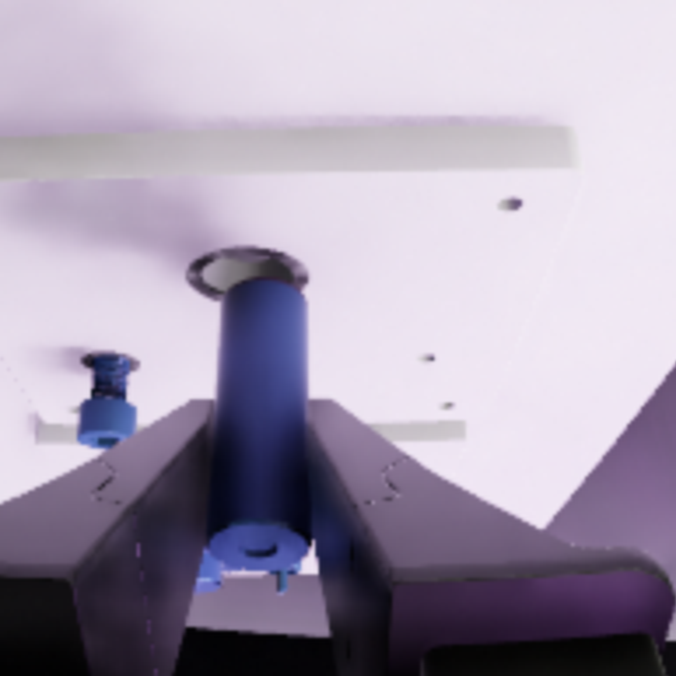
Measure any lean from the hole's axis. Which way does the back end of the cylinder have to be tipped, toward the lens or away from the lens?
Away from the lens
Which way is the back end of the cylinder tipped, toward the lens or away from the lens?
Toward the lens
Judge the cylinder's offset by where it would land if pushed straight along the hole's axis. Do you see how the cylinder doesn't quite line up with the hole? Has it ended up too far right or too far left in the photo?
It's ended up too far right.
